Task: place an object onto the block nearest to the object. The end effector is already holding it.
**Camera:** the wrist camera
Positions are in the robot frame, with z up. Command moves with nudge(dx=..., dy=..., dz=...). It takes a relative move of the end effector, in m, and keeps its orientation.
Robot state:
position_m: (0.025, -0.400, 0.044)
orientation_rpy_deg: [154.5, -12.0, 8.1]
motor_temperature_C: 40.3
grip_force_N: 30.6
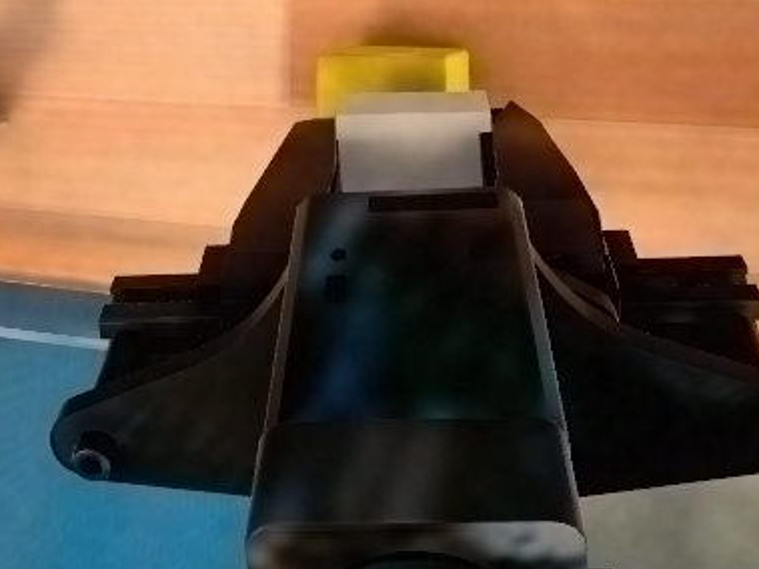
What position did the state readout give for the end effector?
(0.025, -0.400, 0.044)
